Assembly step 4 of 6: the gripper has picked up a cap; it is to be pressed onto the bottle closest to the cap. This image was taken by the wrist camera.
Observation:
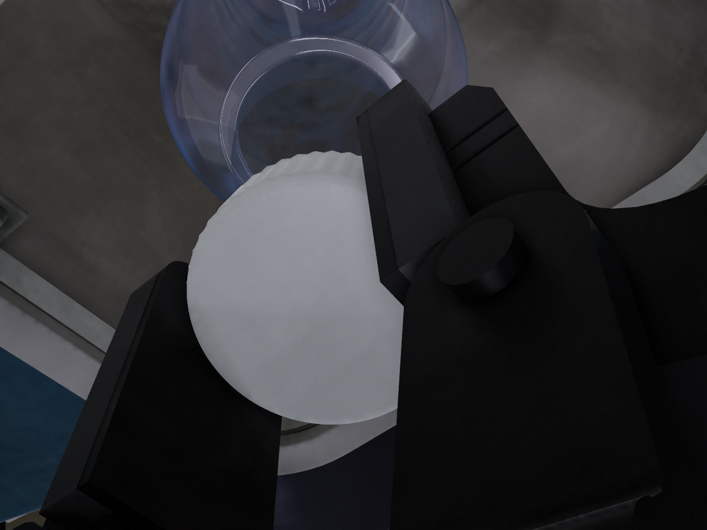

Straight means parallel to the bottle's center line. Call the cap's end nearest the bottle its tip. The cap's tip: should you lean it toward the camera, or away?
toward
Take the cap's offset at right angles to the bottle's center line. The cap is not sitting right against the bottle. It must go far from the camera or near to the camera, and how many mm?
Near to the camera, by 6.0 mm.
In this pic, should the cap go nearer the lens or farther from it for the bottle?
Nearer
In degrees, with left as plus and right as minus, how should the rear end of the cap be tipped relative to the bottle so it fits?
-10.4°
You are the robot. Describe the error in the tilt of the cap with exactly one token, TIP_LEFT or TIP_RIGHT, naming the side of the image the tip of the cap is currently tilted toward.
TIP_RIGHT
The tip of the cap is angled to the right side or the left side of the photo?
It is angled to the right side.
